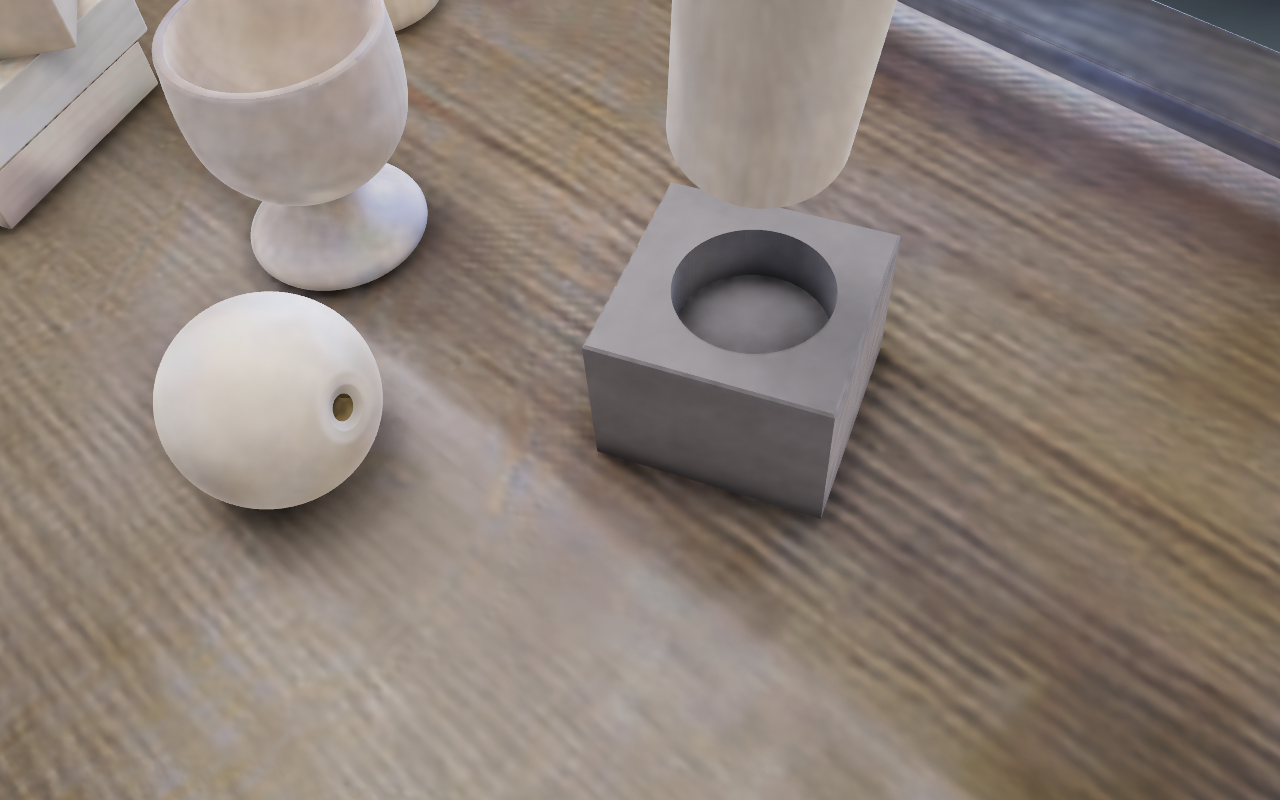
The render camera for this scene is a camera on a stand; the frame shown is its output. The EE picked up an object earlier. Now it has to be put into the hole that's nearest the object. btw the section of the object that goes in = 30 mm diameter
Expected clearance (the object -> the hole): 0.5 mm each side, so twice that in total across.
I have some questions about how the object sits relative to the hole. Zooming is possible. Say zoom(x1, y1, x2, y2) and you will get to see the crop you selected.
zoom(480, 0, 1030, 550)
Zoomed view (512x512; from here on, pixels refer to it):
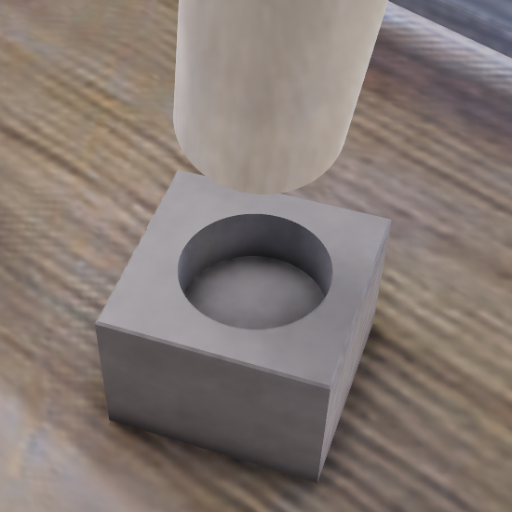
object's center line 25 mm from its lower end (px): (277,22)
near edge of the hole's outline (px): (252,329)
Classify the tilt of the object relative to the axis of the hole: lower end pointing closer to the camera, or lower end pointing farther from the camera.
farther
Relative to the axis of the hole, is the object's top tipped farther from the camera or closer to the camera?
closer
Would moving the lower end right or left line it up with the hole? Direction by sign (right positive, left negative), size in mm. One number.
0
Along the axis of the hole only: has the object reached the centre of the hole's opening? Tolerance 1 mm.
no
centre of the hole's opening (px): (254,269)
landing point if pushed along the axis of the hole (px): (254,267)
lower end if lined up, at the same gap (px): (260,120)
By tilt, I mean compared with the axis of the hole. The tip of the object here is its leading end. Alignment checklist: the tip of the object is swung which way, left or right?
left
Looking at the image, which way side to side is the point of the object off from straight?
Left
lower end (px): (260,119)
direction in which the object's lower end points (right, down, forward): [-0.01, 0.37, 0.93]
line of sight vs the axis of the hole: 42 deg
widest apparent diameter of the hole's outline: 155 px
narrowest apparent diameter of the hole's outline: 115 px
